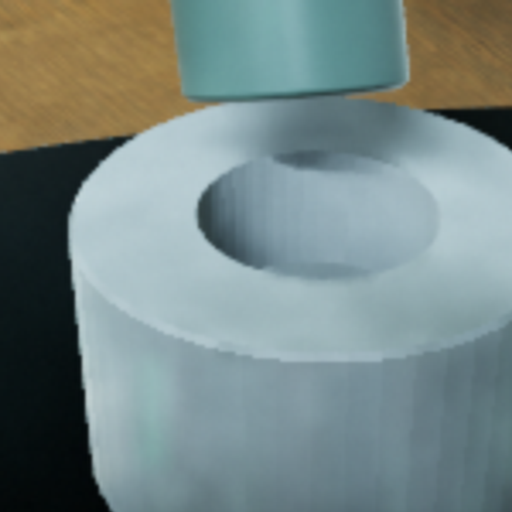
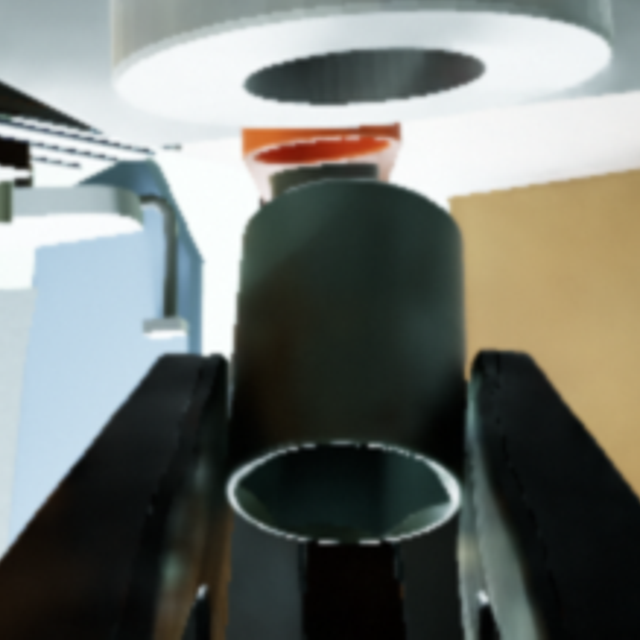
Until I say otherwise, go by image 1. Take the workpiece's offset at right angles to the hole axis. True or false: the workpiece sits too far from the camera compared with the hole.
False
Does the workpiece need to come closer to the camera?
No.
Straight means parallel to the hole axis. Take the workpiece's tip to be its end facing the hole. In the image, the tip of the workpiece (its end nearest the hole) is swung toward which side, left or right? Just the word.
right
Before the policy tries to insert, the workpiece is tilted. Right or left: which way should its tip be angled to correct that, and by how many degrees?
Left, 6 degrees
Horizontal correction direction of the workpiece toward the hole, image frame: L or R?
R
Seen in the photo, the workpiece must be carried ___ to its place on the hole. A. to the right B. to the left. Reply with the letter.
A
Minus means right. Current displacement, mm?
1.7 mm
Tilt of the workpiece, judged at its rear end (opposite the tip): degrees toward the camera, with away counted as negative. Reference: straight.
-26°
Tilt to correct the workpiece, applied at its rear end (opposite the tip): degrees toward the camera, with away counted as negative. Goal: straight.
26°
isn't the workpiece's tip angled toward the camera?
yes
